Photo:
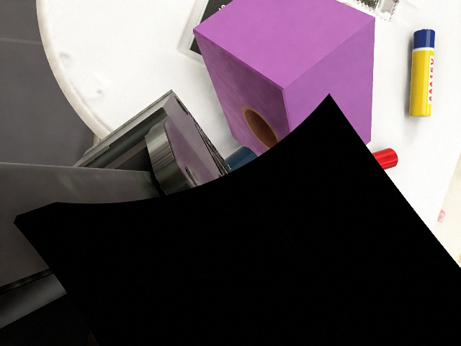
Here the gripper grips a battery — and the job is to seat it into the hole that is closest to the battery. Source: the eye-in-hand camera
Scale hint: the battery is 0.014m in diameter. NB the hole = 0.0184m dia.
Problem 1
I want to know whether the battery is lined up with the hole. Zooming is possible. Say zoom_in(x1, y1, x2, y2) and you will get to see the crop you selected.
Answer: zoom_in(220, 100, 330, 210)
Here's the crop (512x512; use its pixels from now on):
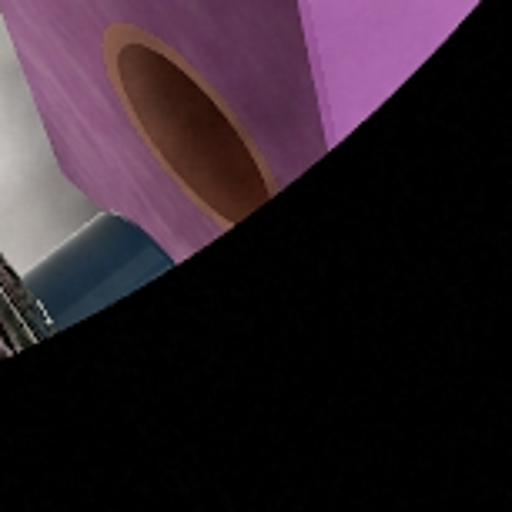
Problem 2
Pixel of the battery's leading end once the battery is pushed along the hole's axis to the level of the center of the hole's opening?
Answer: (244, 210)
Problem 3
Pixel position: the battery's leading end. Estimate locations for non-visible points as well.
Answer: (161, 277)
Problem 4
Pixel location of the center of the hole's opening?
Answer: (193, 139)
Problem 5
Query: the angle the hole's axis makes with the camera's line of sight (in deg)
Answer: 72
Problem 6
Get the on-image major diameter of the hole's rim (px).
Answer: 233
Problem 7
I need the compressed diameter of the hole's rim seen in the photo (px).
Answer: 74
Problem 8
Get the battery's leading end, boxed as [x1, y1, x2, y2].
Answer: [104, 205, 220, 348]
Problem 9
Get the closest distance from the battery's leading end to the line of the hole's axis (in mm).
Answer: 7
